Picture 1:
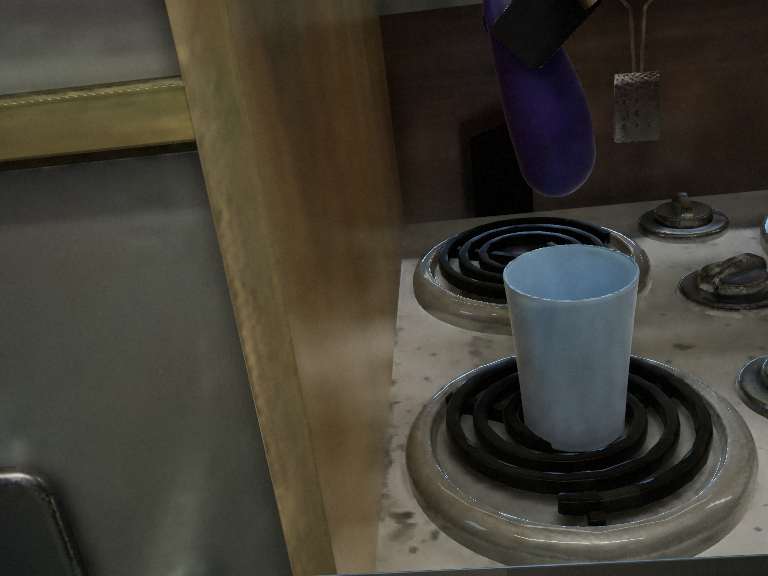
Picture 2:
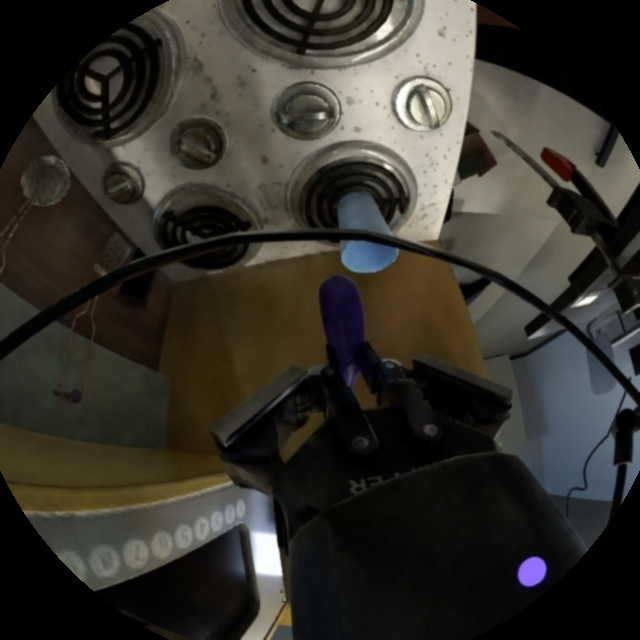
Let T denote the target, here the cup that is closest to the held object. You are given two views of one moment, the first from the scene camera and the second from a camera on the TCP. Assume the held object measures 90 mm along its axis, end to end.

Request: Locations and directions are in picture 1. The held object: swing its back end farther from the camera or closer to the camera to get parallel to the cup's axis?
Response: farther
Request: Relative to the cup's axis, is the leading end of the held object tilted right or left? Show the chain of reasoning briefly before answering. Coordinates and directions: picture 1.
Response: Leading end at x=565, y=192
50 mm back along its center line: x=529, y=68
If it were straight, that would be at x=561, y=60
The difference has a component of 32.8 px left
At about 2.84 px/mm, that's 32.8 / 2.84 = 11.5 mm
Its back end leans asin(11.5 / 50) = 13° that way, so its leading end points right
So: right
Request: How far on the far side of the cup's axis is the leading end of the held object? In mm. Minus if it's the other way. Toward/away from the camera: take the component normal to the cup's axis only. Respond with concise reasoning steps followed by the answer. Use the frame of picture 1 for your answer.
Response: Picture 1: leading end at x=565, y=192, cup at x=570, y=271
Picture 2: leading end at x=335, y=276, cup at x=370, y=255
Let g be the gap along the axis, d the offset away from picture 1's camera, and s the offset to the right in picture 1
s ≈ -0.9 mm
In picture 1 it looks 30.2 mm out along the axis: 0.91 g + 0.42 d = 30.2
In picture 2 it looks -29.6 mm across the axis (right is positive): -0.95 d + 0.31 s = -29.6
Solving: g = 18.9 mm, d = 30.9 mm
So: 30.9
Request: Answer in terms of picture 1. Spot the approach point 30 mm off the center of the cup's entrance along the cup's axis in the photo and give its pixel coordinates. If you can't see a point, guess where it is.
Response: x=568, y=192
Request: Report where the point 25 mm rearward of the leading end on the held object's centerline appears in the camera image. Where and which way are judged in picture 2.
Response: x=340, y=307
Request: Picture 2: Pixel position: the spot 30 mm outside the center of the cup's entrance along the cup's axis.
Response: x=377, y=285
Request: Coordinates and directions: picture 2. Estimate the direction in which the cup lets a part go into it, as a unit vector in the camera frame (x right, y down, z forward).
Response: [-0.08, -0.89, 0.44]
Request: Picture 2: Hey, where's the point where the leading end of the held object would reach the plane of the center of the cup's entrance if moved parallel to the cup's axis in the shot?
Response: x=332, y=257
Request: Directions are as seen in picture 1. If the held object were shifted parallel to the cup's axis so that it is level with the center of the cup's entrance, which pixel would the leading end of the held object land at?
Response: x=566, y=238
